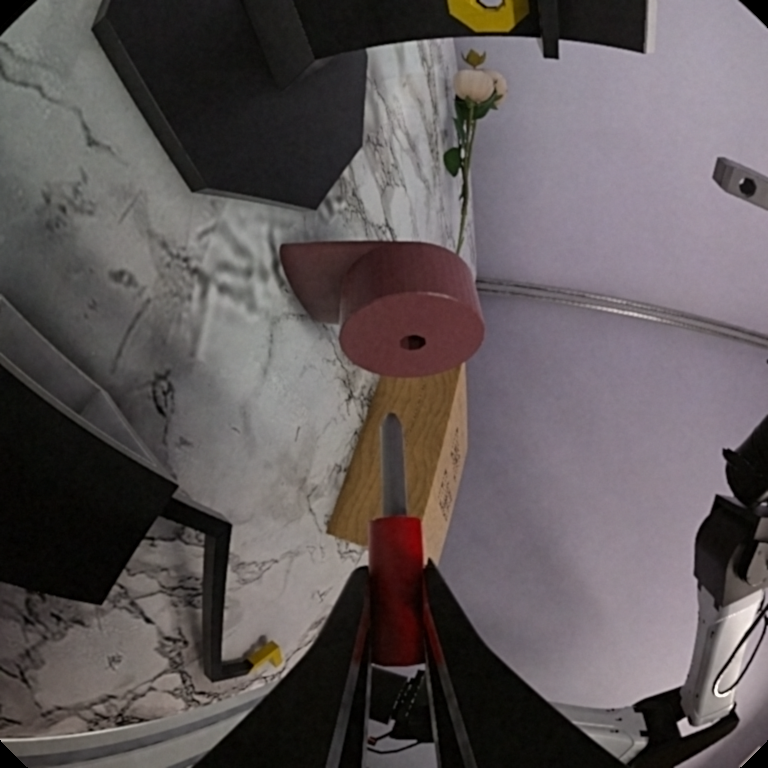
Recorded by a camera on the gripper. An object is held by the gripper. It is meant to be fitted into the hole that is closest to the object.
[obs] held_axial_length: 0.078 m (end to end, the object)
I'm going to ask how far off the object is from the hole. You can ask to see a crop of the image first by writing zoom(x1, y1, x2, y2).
zoom(290, 290, 490, 490)
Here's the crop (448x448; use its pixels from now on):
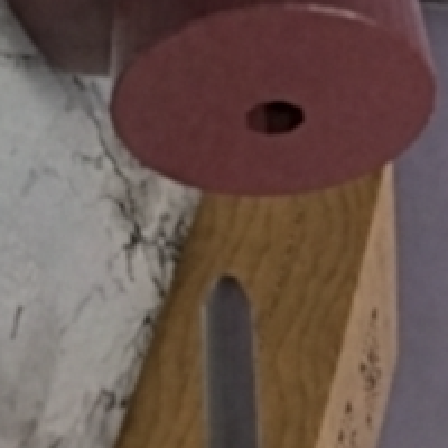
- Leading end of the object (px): [226, 278]
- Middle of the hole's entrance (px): [274, 118]
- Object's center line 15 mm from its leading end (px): [230, 371]
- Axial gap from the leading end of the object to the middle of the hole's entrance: 2.68 cm
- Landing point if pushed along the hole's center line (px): [221, 128]
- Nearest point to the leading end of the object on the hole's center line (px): [285, 269]
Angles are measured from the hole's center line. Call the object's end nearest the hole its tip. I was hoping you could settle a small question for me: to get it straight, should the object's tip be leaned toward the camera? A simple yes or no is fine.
Yes
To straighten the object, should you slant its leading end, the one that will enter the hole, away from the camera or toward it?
toward
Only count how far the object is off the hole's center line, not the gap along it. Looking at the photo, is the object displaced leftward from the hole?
Yes
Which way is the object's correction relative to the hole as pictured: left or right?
Right
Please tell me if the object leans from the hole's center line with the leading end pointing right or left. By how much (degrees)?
0.5° left
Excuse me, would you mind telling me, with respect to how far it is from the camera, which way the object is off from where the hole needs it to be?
Too far from the camera
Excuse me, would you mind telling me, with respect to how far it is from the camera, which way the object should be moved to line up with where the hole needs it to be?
Nearer the camera
